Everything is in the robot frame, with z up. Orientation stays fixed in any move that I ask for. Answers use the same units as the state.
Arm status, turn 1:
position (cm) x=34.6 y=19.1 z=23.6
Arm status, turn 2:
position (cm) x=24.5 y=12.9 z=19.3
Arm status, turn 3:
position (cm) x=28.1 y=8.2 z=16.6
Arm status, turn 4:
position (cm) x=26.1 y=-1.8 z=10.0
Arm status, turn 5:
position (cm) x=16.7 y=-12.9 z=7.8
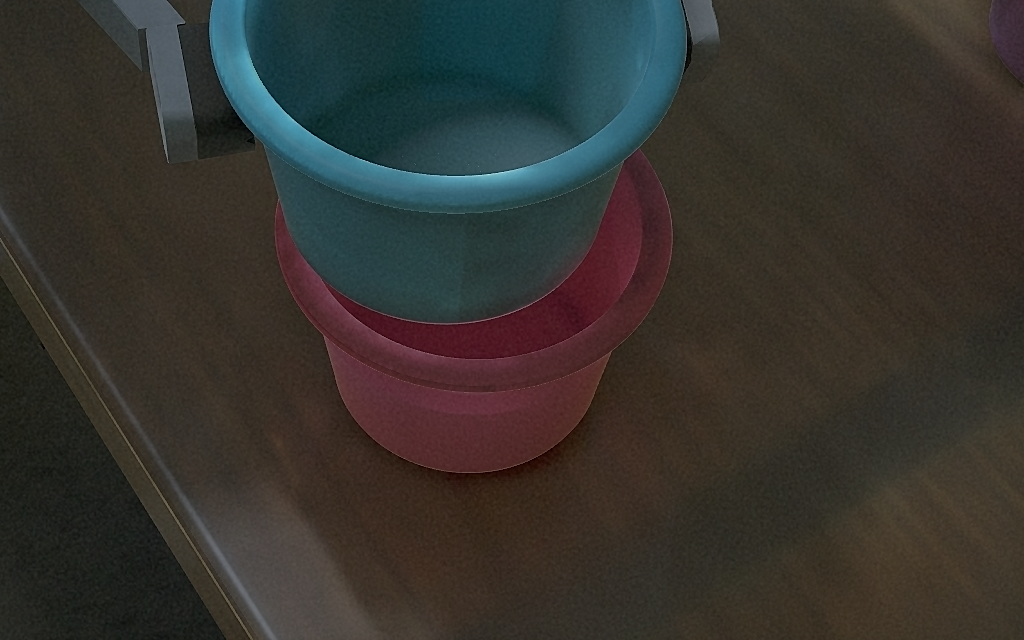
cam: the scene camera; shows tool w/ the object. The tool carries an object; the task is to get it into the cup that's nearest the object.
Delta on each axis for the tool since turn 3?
x=-11.4 y=-21.1 z=-8.8

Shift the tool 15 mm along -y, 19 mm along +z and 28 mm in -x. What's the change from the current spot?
x=-2.8 y=-1.5 z=1.9

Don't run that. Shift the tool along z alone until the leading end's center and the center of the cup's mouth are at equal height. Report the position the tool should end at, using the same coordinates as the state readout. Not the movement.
x=16.7 y=-12.9 z=7.6
